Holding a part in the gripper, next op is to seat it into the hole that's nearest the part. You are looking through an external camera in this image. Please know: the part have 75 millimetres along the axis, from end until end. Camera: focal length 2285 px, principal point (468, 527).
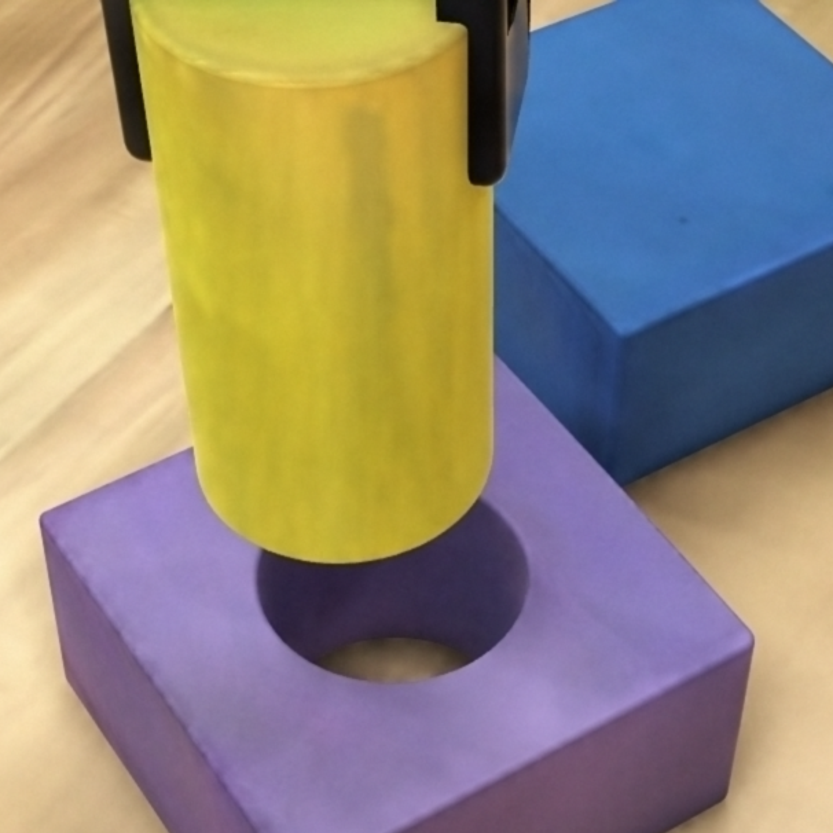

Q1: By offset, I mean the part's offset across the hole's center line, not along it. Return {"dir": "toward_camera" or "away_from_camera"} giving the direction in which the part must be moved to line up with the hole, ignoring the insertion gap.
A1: {"dir": "away_from_camera"}
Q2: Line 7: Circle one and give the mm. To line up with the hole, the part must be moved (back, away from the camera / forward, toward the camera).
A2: Back, away from the camera, 9 mm
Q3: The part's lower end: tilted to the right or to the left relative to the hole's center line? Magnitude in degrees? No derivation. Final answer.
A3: 2° right
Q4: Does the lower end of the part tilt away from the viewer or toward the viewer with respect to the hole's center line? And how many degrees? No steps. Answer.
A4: 0°
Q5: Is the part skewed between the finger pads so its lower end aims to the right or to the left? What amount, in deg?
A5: 0°
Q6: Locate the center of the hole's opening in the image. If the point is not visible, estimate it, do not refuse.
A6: (392, 573)
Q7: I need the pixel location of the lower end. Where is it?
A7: (345, 454)
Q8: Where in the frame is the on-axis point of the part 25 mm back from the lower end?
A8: (335, 313)
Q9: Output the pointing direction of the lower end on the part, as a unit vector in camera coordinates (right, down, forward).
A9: [0.01, 0.66, 0.75]
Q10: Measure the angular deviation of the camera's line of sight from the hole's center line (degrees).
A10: 40
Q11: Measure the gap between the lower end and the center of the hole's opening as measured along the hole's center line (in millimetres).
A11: 35
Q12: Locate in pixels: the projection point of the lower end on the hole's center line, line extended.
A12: (392, 402)
